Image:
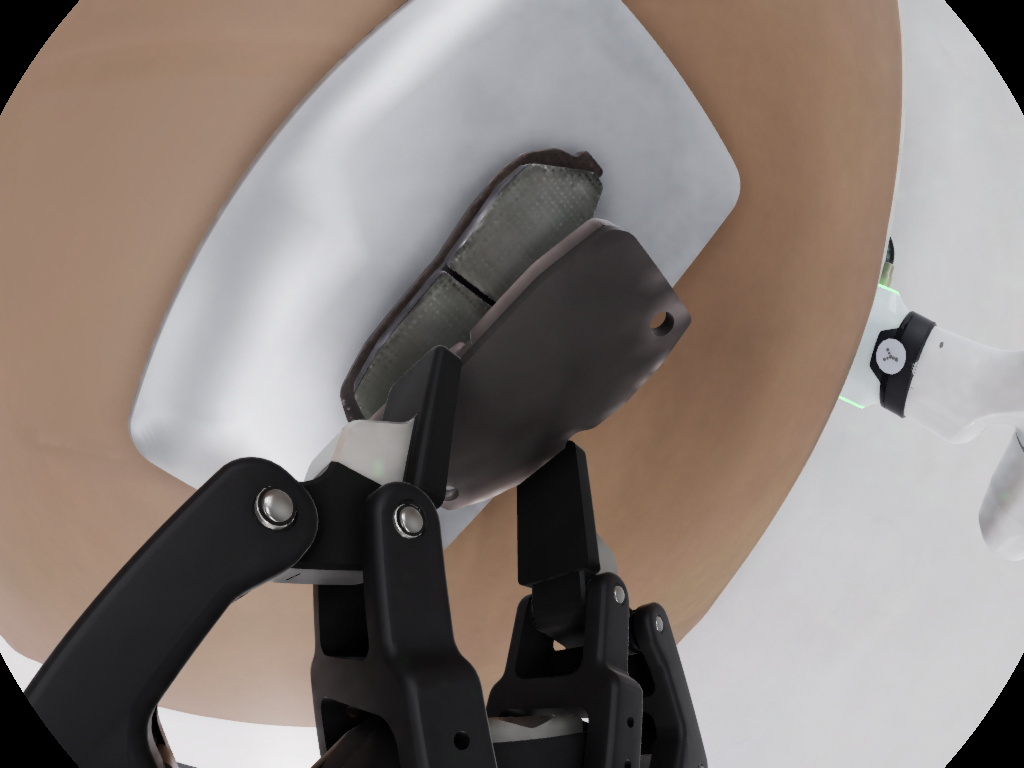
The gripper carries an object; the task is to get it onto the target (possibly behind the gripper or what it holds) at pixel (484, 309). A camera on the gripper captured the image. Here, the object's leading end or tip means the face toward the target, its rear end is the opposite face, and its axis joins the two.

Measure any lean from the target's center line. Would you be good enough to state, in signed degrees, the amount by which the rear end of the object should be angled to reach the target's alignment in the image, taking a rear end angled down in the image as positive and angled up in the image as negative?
-8°
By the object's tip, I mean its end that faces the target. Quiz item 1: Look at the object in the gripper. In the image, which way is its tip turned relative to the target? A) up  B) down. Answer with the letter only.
A
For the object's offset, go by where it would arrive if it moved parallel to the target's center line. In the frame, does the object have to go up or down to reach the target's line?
It has to go up in the frame.
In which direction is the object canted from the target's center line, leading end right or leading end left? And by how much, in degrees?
11° right
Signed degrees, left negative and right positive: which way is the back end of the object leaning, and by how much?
-11°
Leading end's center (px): (497, 356)
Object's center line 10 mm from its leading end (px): (502, 376)
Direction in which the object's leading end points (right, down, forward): [-0.15, -0.55, 0.82]
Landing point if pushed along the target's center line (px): (485, 342)
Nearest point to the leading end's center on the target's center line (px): (496, 320)
